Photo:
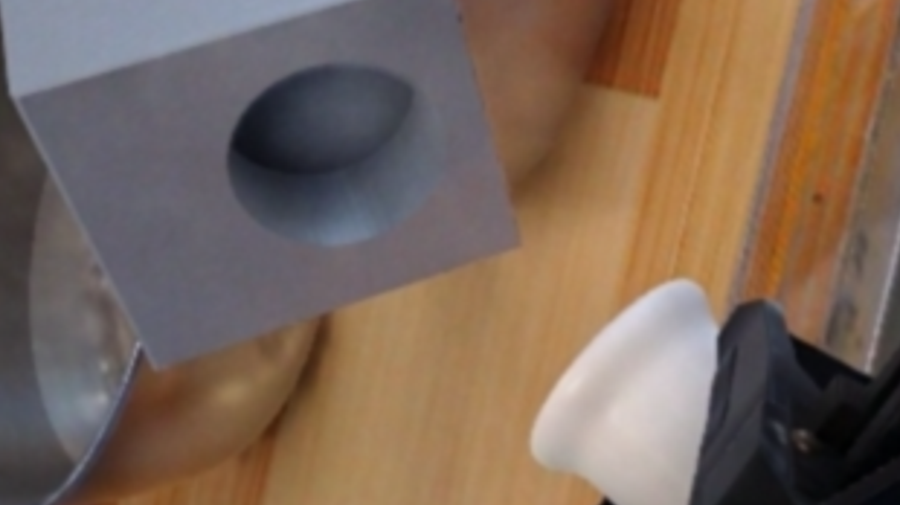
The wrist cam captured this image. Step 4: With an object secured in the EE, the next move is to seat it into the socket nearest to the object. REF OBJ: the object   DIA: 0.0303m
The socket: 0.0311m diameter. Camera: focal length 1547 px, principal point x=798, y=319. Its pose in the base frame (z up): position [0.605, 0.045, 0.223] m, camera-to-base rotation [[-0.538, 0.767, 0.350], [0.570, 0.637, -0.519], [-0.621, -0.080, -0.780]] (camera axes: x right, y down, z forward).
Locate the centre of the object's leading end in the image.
x=610, y=365
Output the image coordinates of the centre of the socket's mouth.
x=339, y=157
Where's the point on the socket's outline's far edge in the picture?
x=378, y=235
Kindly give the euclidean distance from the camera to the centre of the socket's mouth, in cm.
23.6 cm
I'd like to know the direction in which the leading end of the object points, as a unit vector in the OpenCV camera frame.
[-0.75, -0.64, 0.20]
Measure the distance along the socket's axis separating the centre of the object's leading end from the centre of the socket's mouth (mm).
53.2 mm
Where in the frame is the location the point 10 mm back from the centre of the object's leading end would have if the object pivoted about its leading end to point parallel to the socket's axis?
x=636, y=415
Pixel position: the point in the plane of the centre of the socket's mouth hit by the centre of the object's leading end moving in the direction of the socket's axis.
x=498, y=149
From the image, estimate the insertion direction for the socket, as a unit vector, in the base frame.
[0.00, -0.97, -0.24]
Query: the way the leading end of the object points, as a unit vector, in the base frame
[-0.02, -0.93, 0.36]
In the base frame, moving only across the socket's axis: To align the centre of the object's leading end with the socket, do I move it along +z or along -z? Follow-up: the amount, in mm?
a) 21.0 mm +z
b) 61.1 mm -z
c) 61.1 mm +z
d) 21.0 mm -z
a
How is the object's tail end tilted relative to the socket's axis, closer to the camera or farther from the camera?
farther
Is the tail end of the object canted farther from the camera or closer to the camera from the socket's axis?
farther
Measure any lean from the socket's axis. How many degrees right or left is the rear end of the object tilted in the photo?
22° right.
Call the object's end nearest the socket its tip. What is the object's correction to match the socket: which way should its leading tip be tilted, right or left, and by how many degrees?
Right, 22 degrees
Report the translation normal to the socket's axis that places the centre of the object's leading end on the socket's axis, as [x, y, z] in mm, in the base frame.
[9.5, -5.1, 21.0]
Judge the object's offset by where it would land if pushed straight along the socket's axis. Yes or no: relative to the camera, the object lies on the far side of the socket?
Yes
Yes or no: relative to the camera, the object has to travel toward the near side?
Yes
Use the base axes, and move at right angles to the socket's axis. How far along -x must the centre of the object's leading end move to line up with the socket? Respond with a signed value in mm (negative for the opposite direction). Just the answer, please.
-9.5
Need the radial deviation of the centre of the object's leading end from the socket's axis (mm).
23.6 mm
